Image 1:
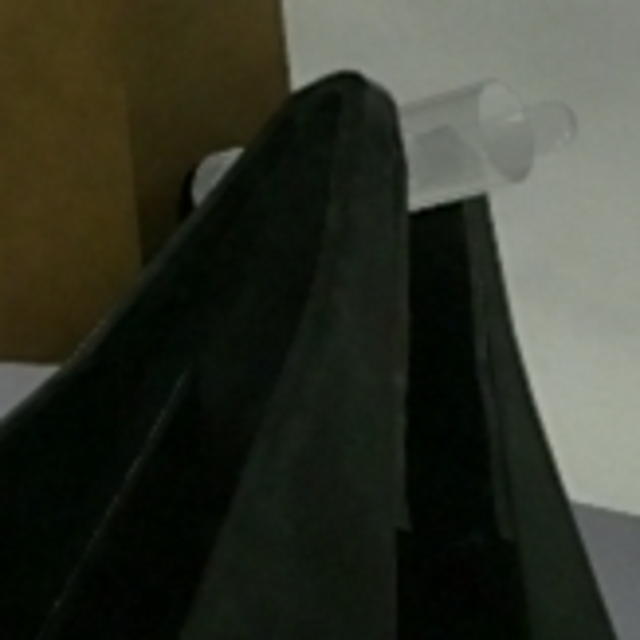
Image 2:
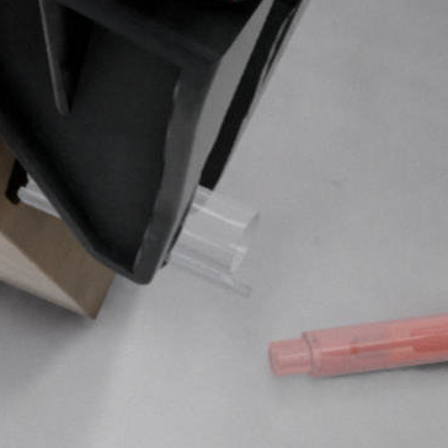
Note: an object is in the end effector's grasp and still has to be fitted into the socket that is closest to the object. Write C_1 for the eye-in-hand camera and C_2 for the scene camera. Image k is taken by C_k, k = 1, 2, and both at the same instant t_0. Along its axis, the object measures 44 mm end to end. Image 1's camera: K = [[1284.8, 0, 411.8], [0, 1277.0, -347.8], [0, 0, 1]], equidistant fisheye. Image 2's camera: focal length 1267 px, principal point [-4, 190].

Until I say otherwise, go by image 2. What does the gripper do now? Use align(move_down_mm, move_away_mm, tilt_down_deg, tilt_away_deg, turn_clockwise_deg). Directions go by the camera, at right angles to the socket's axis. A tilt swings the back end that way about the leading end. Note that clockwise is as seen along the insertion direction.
align(-0.5, -1.9, -4, -3, 0)
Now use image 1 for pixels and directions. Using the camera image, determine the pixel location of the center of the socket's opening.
[232, 216]
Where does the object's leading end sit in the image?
[235, 200]
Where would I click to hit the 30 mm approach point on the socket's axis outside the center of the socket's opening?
[431, 187]
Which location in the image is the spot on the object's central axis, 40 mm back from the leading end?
[517, 129]
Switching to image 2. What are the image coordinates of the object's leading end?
[38, 161]
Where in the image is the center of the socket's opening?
[32, 155]
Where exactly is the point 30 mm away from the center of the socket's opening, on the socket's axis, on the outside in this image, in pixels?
[185, 212]
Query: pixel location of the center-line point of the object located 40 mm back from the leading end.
[243, 253]
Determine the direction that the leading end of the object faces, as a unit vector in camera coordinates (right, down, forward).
[-0.85, -0.40, 0.36]
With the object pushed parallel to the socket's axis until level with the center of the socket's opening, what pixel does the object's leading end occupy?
[35, 159]
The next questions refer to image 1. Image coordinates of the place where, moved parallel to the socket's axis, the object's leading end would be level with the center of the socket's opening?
[230, 201]
